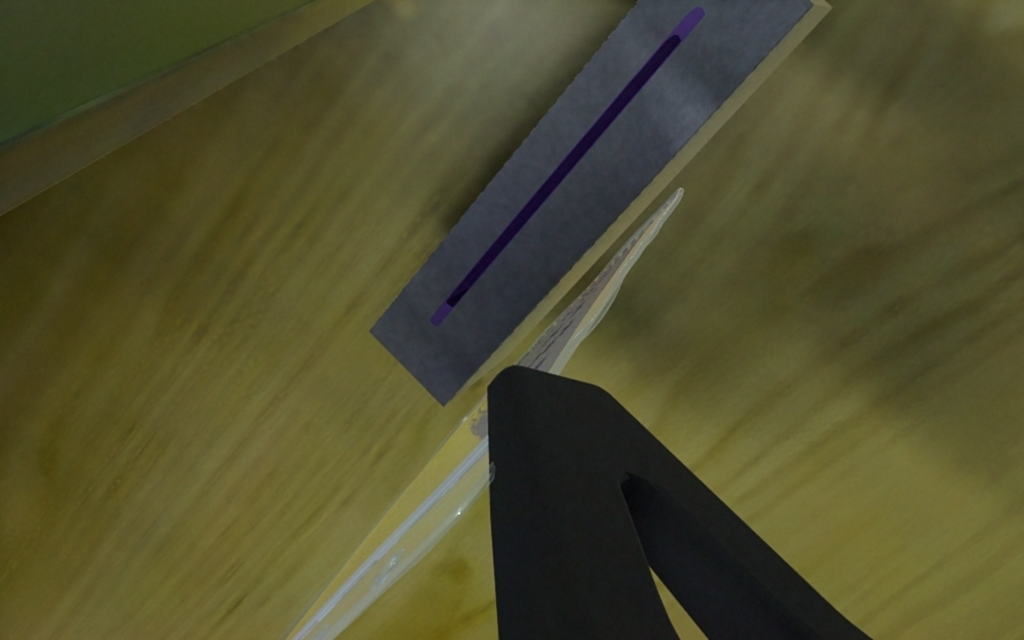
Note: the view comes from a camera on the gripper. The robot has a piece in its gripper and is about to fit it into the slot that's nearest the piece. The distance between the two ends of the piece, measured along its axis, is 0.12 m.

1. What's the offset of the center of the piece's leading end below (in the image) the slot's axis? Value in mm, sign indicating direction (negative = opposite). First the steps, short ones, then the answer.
Leading end at x=563, y=314, slot at x=553, y=181
Gap along the axis ≈ 4.5 mm
Pushed straight in, it lands at x=570, y=308
Its miss has a component of 125.2 px toward the bottom of the picture
Scale that way ≈ 4.65 px/mm
Offset = 125.2 / 4.65 = 26.9 mm
So: +26.9

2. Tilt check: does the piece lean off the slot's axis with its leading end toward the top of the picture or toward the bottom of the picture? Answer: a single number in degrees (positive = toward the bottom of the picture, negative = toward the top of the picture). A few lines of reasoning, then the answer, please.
Leading end at x=563, y=314
50 mm back along its center line: x=484, y=416
If it were straight, that would be at x=463, y=396
The difference has a component of 18.2 px toward the bottom of the picture
At about 5.69 px/mm, that's 18.2 / 5.69 = 3.2 mm
Its back end leans asin(3.2 / 50) = 4° that way, so its leading end points toward the top of the picture
So: -4

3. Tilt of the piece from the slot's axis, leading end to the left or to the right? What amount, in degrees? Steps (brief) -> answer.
Leading end at x=563, y=314
50 mm back along its center line: x=484, y=416
If it were straight, that would be at x=463, y=396
The difference has a component of 20.1 px to the right
At about 5.65 px/mm, that's 20.1 / 5.65 = 3.6 mm
Its back end leans asin(3.6 / 50) = 4° that way, so its leading end points to the left
So: 4° left
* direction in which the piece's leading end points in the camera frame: [0.31, -0.34, 0.89]
